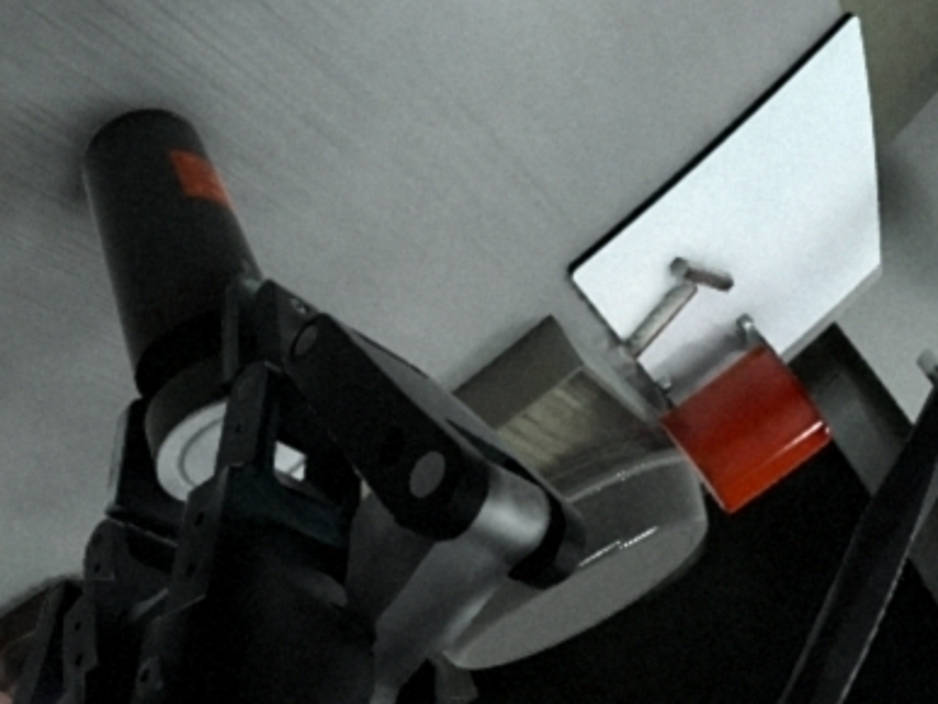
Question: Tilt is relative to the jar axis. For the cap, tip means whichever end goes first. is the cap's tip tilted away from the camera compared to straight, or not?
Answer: yes
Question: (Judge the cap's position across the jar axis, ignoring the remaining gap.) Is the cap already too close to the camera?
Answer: Yes
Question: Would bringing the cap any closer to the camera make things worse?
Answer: Yes
